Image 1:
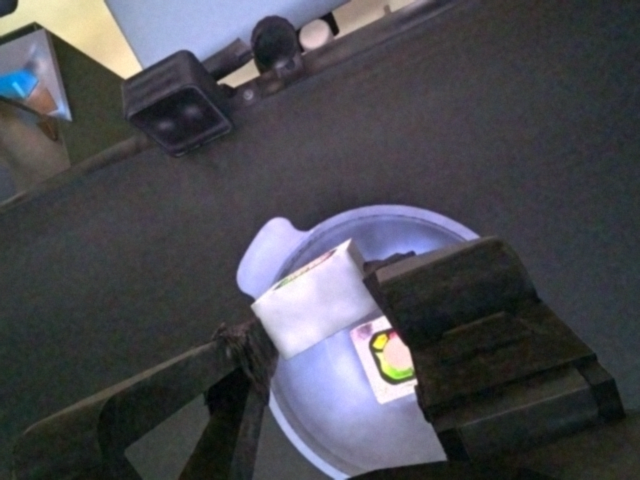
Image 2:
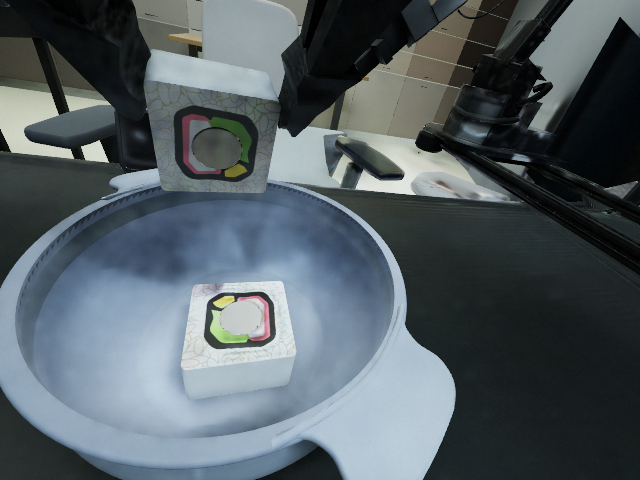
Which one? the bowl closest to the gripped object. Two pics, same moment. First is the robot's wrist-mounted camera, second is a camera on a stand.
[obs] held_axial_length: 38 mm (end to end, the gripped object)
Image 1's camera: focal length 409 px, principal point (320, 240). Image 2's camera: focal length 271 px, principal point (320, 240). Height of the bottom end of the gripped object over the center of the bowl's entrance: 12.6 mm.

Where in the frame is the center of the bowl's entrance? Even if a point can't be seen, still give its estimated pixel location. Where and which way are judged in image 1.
(384, 347)
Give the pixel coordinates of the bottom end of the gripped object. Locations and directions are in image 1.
(327, 283)
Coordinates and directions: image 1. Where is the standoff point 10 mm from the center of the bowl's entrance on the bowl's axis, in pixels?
(381, 351)
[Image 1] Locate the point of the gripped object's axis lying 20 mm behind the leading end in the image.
(320, 294)
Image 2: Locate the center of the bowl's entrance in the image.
(240, 249)
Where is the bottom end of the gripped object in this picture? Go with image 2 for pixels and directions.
(215, 174)
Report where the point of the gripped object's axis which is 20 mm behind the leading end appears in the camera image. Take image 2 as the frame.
(215, 129)
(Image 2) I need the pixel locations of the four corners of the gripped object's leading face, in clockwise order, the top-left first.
(163, 155), (256, 161), (264, 193), (161, 191)
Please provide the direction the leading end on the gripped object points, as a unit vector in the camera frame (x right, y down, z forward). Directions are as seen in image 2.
[-0.29, 0.63, 0.72]
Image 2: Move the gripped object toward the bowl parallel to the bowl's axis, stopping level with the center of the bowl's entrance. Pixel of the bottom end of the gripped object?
(216, 201)
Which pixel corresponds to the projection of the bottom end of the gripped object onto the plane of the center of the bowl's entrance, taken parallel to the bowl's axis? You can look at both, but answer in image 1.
(334, 282)
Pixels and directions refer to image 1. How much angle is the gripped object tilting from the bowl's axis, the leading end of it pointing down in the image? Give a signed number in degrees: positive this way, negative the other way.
-11
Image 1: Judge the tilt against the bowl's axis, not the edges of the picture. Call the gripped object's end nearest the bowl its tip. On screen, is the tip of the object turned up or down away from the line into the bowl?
up
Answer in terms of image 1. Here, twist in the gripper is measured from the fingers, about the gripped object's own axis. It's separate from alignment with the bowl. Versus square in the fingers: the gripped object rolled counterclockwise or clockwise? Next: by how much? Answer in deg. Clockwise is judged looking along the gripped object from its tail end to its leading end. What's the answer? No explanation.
8° counterclockwise
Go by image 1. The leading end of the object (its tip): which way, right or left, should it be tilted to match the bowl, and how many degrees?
Right, 8°
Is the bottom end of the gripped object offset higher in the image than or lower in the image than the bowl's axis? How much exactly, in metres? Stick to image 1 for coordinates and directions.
0.027 m higher
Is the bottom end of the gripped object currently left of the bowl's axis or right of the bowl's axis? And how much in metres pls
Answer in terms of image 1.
0.022 m left
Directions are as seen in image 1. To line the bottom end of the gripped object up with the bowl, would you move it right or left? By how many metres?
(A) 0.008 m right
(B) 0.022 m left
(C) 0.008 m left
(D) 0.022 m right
D
